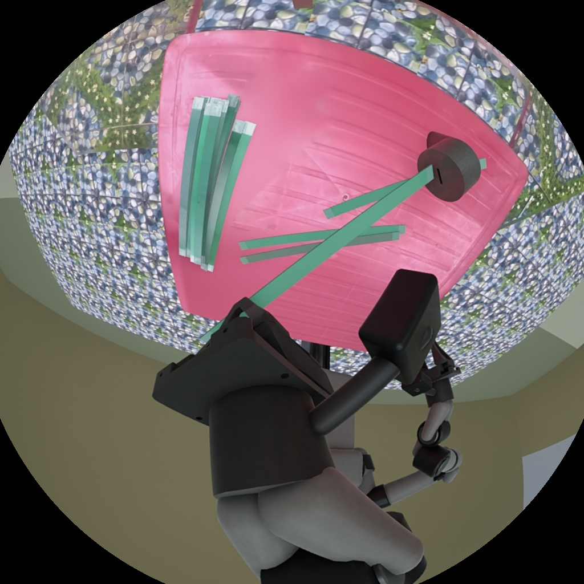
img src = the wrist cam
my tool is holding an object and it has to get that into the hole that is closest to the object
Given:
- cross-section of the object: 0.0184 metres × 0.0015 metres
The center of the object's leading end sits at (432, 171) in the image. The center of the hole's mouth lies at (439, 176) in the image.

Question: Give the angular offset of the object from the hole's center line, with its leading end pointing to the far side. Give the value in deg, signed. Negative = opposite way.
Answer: 1
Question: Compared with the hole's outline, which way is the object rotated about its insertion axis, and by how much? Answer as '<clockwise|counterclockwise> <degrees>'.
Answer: clockwise 9
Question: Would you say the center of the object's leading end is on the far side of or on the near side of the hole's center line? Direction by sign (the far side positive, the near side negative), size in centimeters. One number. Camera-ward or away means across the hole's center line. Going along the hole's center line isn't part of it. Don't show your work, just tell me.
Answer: -0.3
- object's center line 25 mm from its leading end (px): (420, 179)
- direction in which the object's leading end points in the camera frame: [0.79, -0.61, -0.01]
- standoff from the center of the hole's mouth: 0.8 cm
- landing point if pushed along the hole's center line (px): (436, 168)
